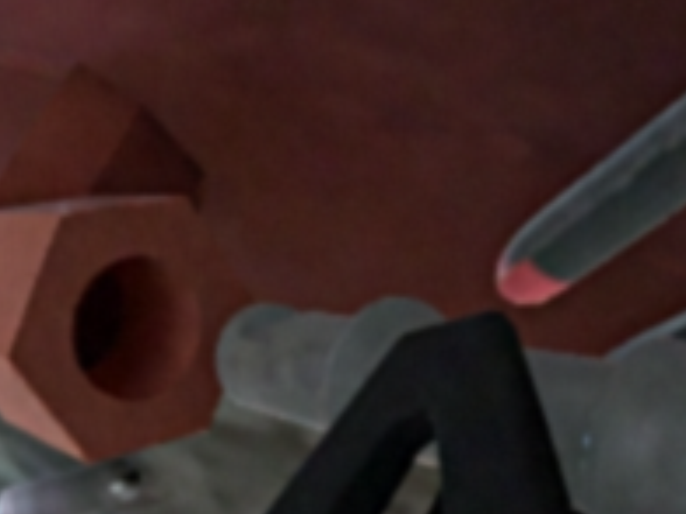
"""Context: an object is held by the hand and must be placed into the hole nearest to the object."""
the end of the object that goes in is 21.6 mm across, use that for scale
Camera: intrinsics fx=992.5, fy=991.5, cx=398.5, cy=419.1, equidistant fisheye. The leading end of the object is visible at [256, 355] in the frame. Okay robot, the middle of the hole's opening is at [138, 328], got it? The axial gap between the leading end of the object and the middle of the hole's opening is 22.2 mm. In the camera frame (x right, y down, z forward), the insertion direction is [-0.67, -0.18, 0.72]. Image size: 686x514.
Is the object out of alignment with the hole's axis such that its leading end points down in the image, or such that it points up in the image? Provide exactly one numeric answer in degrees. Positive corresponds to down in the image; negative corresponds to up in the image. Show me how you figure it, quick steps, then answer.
Leading end at [256, 355]
50 mm back along its center line: [498, 412]
If it were straight, that would be at [497, 411]
The difference has a component of 0.5 px down in the image
At about 8.47 px/mm, that's 0.5 / 8.47 = 0.1 mm
Its back end leans asin(0.1 / 50) = 0° that way
Answer: 0

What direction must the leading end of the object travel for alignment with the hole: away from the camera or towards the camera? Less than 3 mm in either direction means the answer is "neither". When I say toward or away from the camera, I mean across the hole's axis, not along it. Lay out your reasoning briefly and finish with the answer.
Leading end at [256, 355], hole at [138, 328]
Gap along the axis ≈ 22.2 mm
Pushed straight in, it lands at [185, 338]
Its miss has a component of 48.0 px away from the camera
Scale that way ≈ 5.06 px/mm
Offset = 48.0 / 5.06 = 9.5 mm
Answer: towards
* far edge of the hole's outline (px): [198, 342]
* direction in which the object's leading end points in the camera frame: [-0.68, -0.18, 0.71]
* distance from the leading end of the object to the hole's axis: 9.5 mm
